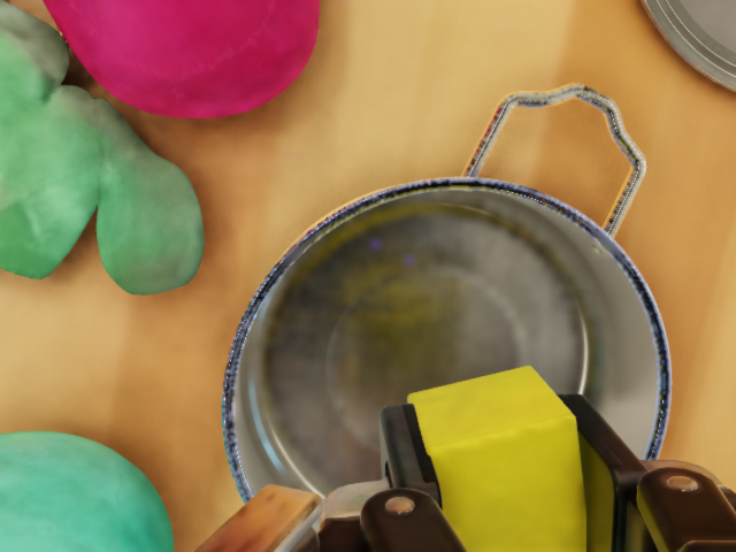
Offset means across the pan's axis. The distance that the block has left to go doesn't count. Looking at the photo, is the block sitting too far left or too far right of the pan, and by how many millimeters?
Too far right, 4.4 mm
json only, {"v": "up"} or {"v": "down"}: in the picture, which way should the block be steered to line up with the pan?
{"v": "up"}
